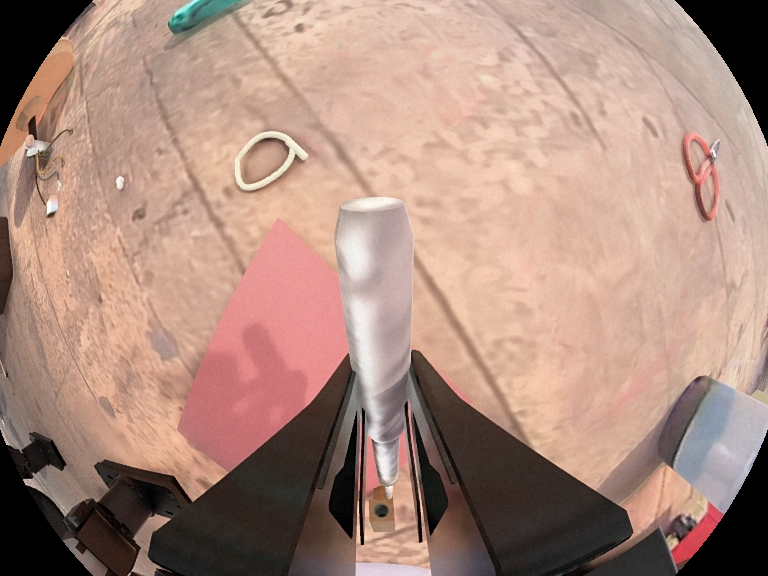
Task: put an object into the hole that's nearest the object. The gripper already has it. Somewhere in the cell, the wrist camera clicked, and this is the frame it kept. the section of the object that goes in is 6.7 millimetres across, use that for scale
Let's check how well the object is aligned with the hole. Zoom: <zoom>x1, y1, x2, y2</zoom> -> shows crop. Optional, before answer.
<zoom>350, 450, 450, 550</zoom>
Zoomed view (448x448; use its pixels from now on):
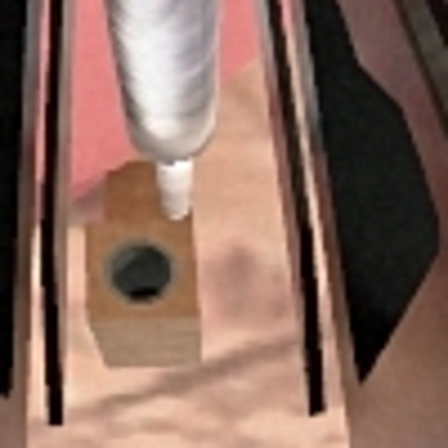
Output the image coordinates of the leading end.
(175, 206)
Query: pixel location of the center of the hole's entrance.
(140, 271)
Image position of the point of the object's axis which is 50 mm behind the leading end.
(167, 79)
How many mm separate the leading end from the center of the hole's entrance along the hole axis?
Hard to tell when looking along the axis: about 0 to 15 mm. A side view would help.
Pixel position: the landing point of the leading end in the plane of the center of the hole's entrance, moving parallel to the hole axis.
(177, 225)
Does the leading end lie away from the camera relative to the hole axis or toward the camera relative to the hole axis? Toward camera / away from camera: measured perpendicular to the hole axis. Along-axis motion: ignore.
away
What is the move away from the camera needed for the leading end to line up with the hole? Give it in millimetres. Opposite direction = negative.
-7
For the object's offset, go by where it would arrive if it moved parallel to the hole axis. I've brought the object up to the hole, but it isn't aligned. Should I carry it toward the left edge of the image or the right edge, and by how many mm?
The left edge, 6 mm
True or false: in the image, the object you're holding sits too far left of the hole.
False
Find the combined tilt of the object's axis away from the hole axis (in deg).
0 deg
